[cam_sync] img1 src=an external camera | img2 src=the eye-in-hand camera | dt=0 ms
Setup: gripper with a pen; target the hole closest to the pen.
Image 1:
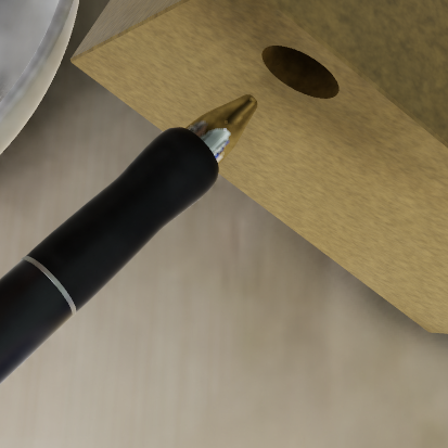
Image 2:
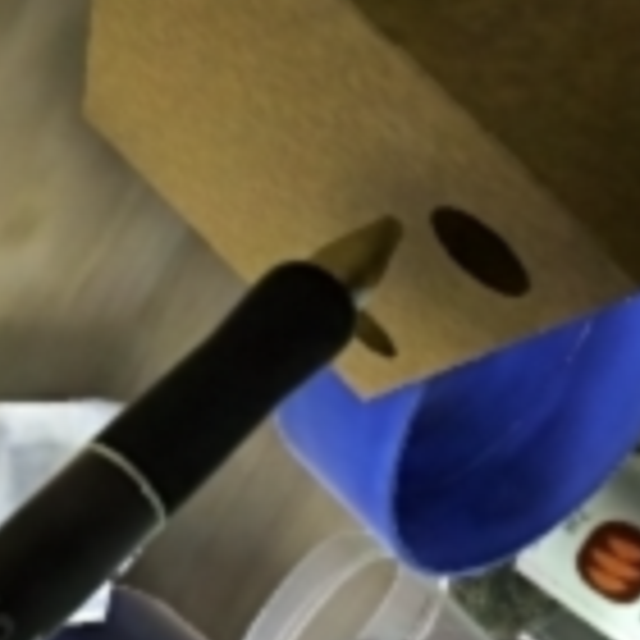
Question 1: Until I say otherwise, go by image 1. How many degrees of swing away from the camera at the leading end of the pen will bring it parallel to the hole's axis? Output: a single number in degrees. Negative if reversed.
-6

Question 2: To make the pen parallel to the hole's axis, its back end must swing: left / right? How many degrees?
Right, 15 degrees

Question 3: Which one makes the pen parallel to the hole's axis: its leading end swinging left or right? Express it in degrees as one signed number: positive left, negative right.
15

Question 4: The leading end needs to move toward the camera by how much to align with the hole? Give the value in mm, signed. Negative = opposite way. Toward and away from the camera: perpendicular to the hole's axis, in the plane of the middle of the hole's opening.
7.8

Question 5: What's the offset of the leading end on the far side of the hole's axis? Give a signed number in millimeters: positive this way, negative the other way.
7.8
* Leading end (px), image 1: [252, 100]
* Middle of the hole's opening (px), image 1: [300, 72]
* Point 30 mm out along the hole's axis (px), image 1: [211, 227]
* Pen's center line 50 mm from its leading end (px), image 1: [30, 302]
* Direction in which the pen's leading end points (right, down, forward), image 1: [0.67, -0.58, 0.45]
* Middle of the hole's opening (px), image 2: [478, 252]
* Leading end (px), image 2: [394, 224]
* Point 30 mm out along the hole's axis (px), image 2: [291, 427]
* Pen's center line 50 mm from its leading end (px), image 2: [97, 510]
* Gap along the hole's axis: 5.3 mm
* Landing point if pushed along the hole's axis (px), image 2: [427, 194]
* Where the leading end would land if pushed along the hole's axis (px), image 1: [266, 75]
